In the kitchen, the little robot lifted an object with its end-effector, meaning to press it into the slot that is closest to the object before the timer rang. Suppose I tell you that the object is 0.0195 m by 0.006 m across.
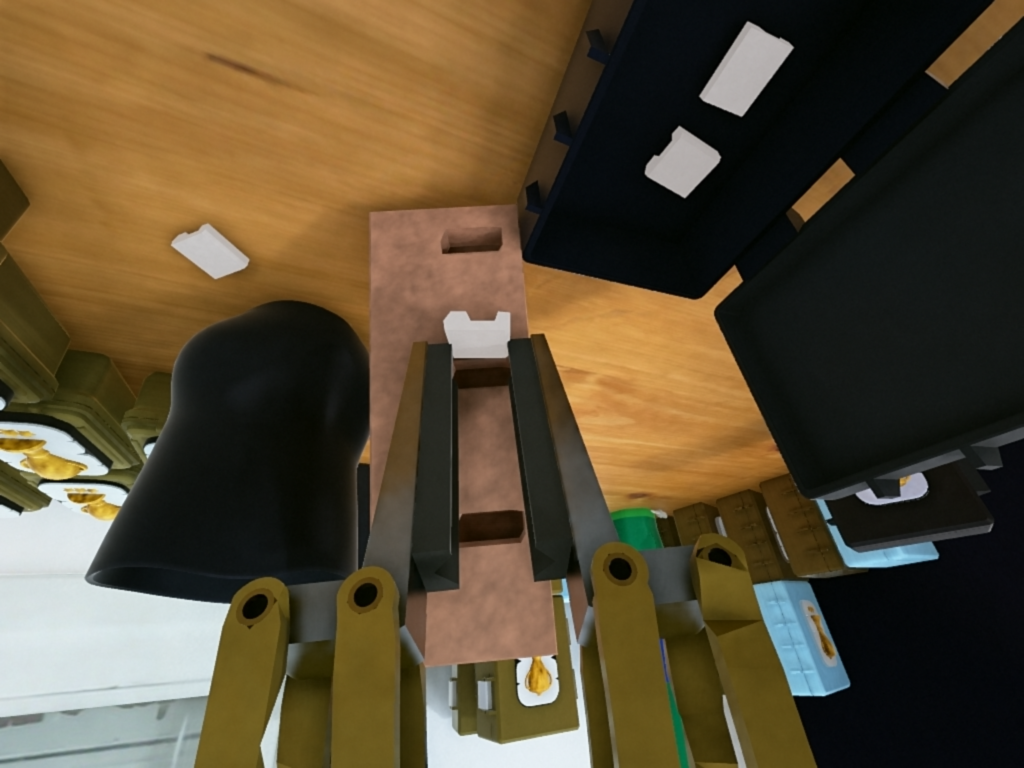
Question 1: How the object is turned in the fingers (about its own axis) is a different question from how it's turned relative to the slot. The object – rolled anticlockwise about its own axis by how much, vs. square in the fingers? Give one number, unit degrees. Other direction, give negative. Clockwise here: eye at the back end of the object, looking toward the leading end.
-5
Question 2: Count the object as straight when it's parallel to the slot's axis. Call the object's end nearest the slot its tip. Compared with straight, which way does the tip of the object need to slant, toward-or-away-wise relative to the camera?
Away from the camera
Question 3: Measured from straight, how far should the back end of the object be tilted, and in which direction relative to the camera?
5°, toward the camera
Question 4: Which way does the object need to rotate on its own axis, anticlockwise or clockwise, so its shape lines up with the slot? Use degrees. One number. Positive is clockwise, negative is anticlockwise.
-4
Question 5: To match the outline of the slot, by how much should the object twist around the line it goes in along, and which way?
Anticlockwise, 4°.
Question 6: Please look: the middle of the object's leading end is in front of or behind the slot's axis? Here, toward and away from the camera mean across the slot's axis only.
behind
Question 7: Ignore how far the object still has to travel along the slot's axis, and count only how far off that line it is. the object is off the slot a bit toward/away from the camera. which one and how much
away, 5.3 mm
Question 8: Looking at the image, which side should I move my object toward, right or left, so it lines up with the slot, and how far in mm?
Left, 2.1 mm
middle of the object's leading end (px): [481, 349]
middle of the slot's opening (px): [479, 373]
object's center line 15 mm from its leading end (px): [478, 330]
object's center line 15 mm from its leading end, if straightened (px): [479, 335]
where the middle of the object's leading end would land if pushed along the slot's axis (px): [482, 358]
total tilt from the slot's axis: 5 deg
